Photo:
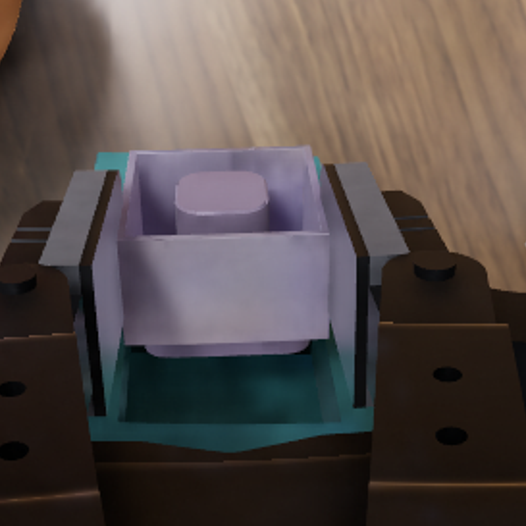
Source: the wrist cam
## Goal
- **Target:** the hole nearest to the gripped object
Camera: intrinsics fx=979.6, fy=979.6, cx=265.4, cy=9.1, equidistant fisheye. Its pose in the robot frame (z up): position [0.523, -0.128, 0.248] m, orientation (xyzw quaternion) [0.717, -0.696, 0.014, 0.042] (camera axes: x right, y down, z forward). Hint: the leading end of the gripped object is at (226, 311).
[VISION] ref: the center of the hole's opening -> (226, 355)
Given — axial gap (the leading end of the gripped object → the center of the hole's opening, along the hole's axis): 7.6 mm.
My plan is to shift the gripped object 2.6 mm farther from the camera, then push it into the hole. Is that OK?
No. That move goes the wrong way. Swing the gripped object's rear end 4 deg right and 2 deg closer to the camera, pivoting on its leading end. Move the gripped object 2.6 mm closer to the camera. Then push it straight in.

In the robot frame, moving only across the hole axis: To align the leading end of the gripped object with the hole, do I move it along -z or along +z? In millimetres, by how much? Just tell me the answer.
+z, 2.5 mm

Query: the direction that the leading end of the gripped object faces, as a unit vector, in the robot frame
[-0.97, -0.06, -0.24]

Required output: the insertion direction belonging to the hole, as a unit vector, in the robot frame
[-0.96, 0.00, -0.29]

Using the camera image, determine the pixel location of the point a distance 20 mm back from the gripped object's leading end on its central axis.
(222, 209)

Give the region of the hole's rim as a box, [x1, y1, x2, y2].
[118, 294, 341, 422]

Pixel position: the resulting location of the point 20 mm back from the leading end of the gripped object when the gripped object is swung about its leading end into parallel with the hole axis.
(230, 212)

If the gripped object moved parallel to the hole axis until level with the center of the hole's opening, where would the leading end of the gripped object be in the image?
(224, 345)

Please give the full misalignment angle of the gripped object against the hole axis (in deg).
4 deg
